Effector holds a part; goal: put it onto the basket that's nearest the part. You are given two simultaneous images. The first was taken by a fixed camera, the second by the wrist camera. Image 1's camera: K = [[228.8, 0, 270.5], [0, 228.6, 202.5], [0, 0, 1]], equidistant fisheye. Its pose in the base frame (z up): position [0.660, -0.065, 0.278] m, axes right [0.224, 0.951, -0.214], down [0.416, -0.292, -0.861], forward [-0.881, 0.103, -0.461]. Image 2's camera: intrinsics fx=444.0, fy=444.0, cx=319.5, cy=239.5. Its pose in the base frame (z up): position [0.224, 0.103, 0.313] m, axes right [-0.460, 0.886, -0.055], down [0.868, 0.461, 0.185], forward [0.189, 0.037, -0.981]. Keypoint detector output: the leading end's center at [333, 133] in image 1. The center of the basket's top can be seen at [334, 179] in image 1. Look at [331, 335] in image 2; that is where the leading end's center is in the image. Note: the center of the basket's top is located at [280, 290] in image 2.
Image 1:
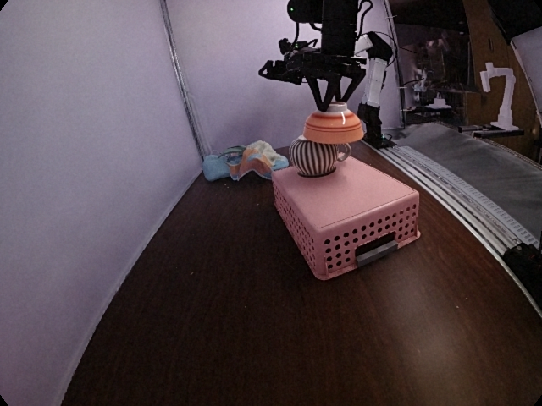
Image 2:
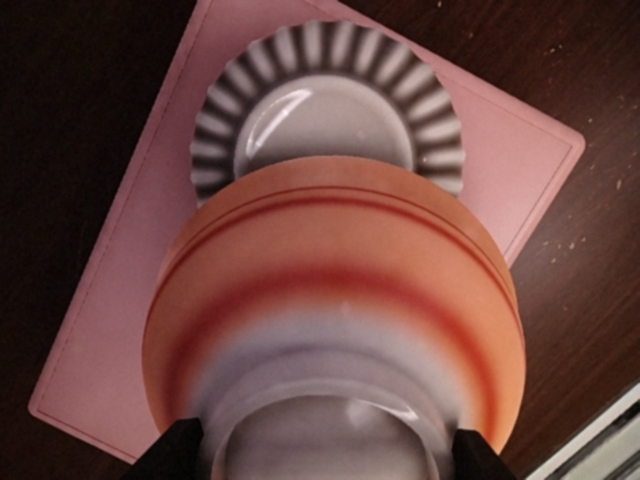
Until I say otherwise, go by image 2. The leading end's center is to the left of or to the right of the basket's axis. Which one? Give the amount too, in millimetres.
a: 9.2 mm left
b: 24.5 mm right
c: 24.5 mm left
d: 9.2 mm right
b
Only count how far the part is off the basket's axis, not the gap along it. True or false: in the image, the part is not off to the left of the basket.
True
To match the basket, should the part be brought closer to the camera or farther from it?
Farther
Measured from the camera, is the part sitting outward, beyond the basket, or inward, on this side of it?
Inward
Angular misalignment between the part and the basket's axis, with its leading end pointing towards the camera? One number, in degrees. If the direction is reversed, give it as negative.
8
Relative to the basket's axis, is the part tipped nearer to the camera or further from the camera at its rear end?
further
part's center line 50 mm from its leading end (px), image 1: [332, 108]
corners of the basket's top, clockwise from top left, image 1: [271, 171], [342, 152], [419, 191], [316, 231]
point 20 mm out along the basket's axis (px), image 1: [333, 169]
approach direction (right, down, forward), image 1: [0.21, 0.86, 0.46]
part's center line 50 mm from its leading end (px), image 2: [325, 455]
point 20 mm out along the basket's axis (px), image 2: [274, 303]
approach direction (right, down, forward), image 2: [0.05, -0.18, 0.98]
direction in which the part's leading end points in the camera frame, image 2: [0.05, -0.32, 0.95]
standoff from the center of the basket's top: 80.3 mm
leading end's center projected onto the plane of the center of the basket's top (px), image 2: [336, 271]
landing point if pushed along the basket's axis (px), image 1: [337, 172]
